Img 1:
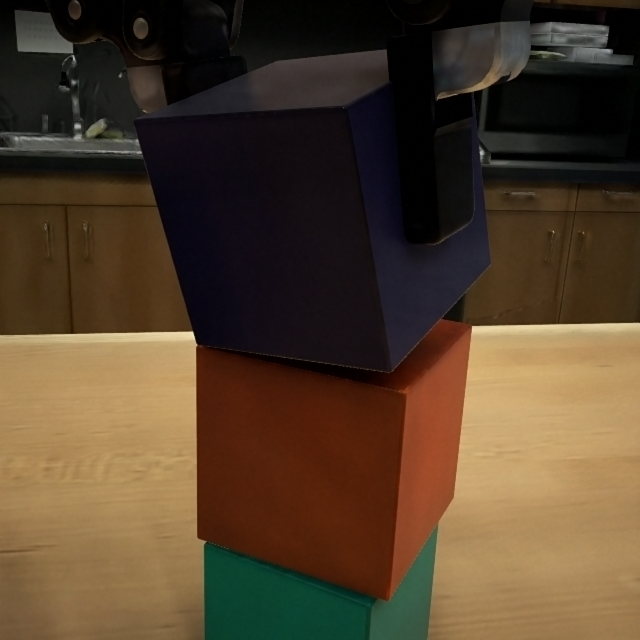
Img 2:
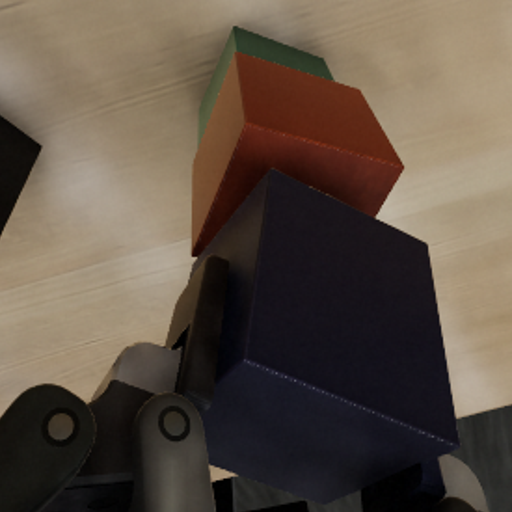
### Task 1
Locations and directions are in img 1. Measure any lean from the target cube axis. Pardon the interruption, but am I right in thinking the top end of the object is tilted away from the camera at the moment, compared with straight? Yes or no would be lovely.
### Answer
No
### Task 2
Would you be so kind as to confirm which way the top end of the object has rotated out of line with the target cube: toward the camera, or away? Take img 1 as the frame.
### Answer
Toward
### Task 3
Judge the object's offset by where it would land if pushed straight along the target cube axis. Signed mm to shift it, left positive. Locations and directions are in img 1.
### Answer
1 mm
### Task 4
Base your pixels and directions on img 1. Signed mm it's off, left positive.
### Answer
-1 mm
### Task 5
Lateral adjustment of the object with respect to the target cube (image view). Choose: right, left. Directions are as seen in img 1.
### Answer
Left
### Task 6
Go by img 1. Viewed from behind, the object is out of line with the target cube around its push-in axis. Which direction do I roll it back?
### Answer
Counterclockwise
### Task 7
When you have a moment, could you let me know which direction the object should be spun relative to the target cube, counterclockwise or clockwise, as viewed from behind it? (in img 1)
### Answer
Counterclockwise
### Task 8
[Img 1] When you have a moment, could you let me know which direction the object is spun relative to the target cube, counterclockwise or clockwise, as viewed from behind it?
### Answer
Clockwise
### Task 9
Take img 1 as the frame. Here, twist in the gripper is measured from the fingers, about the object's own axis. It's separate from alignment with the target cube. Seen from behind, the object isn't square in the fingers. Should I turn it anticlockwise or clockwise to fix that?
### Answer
anticlockwise
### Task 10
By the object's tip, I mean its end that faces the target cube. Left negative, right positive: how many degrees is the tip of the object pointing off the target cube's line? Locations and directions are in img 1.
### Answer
13°
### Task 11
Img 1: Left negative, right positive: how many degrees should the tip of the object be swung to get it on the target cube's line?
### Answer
-13°
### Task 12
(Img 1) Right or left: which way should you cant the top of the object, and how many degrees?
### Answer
Right, 13 degrees
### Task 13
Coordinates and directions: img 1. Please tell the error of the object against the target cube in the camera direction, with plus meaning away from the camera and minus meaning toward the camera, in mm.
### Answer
-7 mm
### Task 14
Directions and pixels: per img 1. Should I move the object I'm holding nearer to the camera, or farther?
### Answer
I should move it farther.
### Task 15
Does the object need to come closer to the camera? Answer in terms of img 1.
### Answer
No.
